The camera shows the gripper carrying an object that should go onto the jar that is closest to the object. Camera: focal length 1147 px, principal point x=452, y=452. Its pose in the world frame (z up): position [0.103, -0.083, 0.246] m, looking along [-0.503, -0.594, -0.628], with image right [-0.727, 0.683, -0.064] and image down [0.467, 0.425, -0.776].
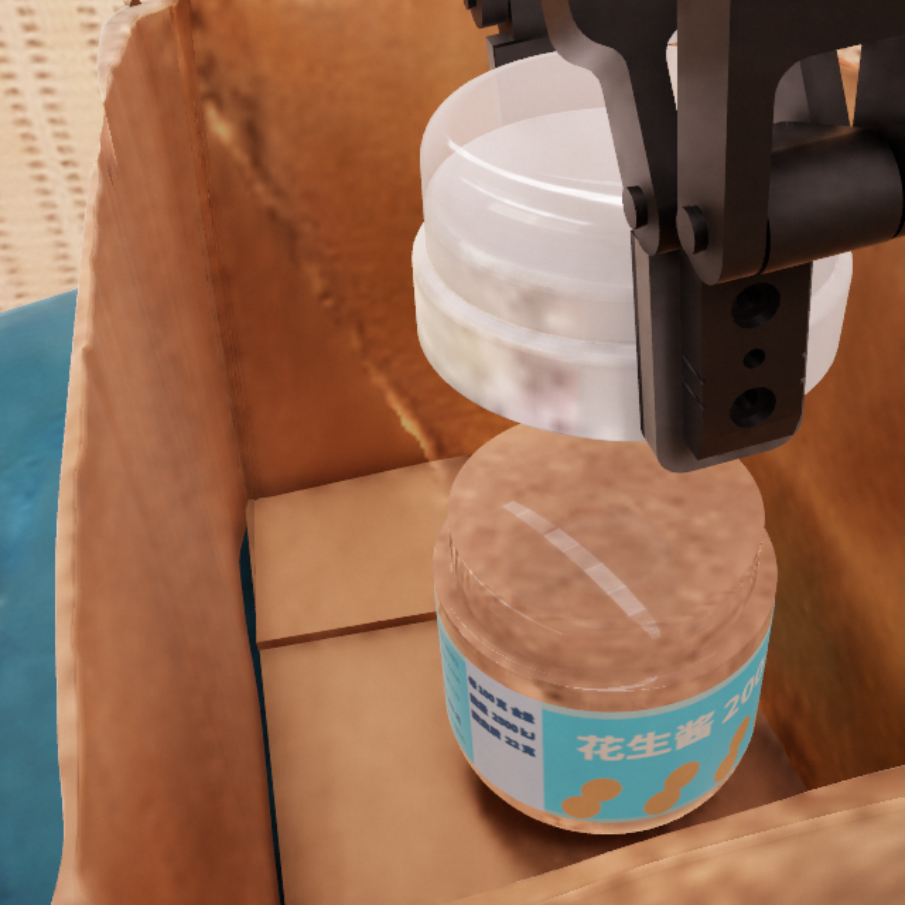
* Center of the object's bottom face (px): x=623, y=316
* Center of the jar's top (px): x=603, y=503
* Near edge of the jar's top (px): x=599, y=620
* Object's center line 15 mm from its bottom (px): x=627, y=237
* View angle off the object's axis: 58 degrees
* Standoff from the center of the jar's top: 42.7 mm
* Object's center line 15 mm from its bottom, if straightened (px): x=626, y=238
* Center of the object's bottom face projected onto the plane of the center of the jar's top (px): x=616, y=502
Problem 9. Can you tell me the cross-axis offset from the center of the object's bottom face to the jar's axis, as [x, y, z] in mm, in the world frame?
[1.9, -1.8, 0.0]
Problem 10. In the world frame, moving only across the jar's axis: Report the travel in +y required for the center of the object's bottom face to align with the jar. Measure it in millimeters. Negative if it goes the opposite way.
-1.8
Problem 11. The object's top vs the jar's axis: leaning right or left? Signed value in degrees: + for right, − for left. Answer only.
1
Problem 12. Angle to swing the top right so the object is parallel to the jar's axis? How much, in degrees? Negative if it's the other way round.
-1
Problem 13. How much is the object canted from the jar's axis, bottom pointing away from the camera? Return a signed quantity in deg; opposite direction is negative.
-1
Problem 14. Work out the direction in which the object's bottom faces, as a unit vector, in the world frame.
[0.02, 0.00, -1.00]
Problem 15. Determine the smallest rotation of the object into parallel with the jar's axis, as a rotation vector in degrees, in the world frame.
[0, 1, 0]
